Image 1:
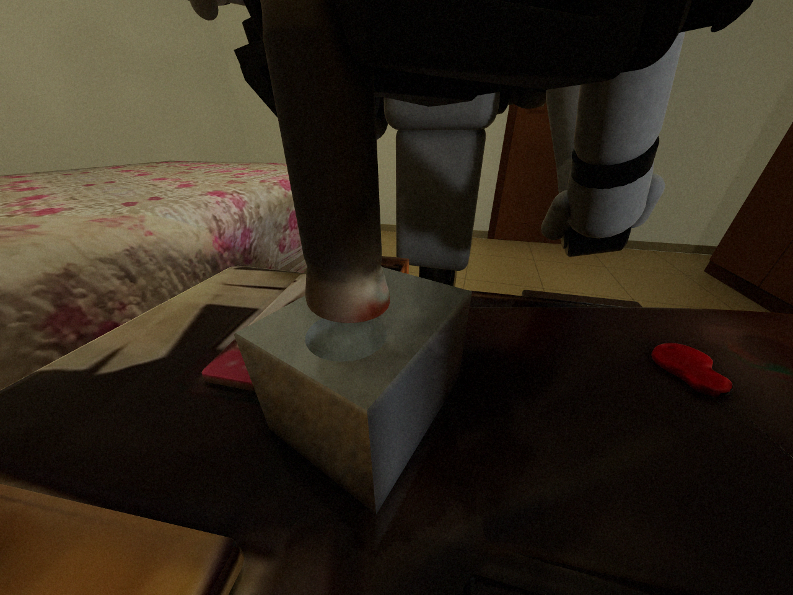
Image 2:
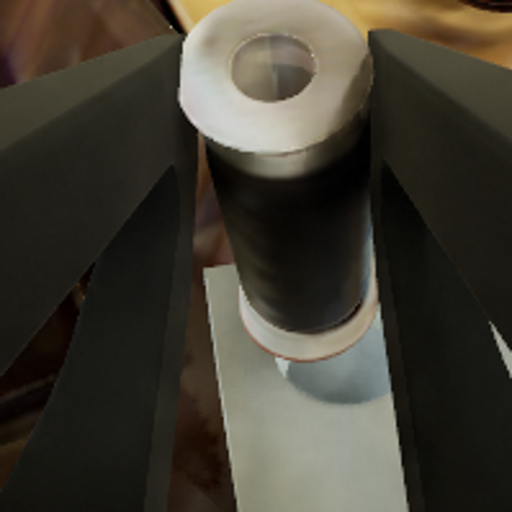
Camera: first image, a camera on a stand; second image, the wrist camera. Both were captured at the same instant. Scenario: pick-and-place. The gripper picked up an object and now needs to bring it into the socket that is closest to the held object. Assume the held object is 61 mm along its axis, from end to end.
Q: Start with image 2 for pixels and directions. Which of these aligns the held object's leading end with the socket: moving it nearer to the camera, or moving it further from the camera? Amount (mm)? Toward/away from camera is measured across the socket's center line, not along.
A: nearer, 2 mm
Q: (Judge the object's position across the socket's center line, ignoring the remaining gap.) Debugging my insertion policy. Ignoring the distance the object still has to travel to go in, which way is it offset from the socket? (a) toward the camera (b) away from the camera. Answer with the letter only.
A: b
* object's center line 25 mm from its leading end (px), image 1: [340, 197]
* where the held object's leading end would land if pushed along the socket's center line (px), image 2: [312, 331]
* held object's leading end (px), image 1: [350, 301]
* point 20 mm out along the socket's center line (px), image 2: [344, 298]
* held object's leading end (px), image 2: [308, 303]
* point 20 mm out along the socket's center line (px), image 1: [339, 271]
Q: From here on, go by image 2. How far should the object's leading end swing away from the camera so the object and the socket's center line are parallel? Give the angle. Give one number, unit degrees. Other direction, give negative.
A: 0
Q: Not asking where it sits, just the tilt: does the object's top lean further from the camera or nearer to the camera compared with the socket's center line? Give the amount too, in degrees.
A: 0°
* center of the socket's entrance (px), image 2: [346, 339]
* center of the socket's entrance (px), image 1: [346, 333]
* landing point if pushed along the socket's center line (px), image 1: [354, 344]
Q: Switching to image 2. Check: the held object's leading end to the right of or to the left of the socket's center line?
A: left
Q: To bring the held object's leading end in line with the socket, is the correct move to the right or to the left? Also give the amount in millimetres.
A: right, 5 mm
